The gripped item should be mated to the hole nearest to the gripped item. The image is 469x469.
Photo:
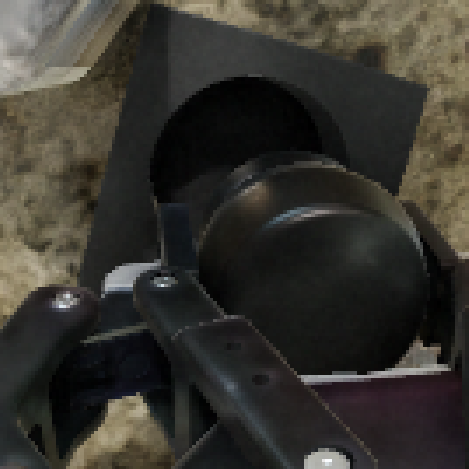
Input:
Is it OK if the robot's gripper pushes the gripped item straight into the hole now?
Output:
Not yet. Swing the gripped item's back end 6° up in the image, pivoting on its leading end. Move the gripped item 9.4 mm left and 15.2 mm up in the image. Then slide it straight in.
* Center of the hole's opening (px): (252, 178)
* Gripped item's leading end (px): (288, 236)
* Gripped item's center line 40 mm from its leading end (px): (321, 303)
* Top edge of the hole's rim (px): (253, 75)
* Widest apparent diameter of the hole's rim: 203 px
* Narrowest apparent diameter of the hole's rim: 196 px
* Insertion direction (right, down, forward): [-0.08, -0.17, 0.98]
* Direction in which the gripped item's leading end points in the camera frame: [-0.05, -0.28, 0.96]
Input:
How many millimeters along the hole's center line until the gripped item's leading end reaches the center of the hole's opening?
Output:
Can't tell exactly when looking along the axis: about 0 to 16 mm. A side view would help.
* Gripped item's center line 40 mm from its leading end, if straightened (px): (329, 283)
